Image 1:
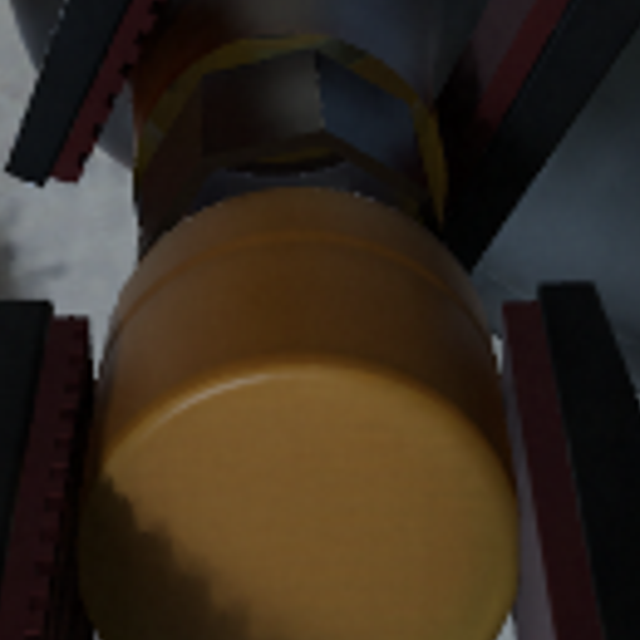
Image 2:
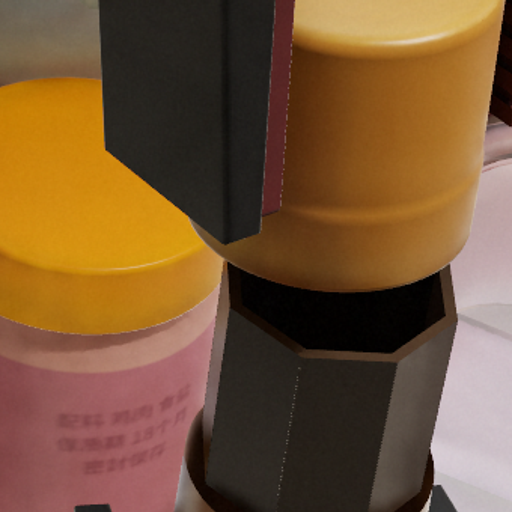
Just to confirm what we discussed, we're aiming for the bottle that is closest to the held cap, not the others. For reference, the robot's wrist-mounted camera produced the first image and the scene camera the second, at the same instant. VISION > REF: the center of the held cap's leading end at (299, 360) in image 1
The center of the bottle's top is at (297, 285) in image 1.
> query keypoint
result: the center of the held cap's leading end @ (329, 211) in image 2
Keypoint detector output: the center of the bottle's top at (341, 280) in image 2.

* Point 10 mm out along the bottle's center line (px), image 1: (300, 325)
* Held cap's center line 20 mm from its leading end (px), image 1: (300, 479)
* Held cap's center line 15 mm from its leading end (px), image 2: (339, 100)
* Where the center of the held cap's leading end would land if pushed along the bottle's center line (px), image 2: (321, 259)
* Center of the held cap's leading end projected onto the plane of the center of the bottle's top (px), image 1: (297, 329)
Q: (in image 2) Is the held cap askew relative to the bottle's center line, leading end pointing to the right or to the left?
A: Right
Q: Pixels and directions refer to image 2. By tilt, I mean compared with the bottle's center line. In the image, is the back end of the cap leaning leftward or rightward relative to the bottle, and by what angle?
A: Leftward, 3°
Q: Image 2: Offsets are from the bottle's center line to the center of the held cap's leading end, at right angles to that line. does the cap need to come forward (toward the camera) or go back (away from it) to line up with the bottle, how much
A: forward, 3 mm
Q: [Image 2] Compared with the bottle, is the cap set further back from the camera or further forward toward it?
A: Further back
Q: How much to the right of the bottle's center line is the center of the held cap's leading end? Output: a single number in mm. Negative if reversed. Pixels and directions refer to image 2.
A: -3
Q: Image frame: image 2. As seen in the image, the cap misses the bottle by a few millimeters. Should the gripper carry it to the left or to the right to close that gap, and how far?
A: To the right, 3 mm
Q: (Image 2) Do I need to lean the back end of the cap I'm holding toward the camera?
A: Yes.
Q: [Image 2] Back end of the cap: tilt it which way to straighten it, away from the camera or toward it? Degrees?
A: Toward the camera, 6°
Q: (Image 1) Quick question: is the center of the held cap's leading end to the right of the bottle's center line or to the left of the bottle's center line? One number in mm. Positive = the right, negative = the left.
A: 0
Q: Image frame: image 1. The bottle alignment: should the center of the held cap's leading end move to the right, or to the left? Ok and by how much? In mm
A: 0 mm
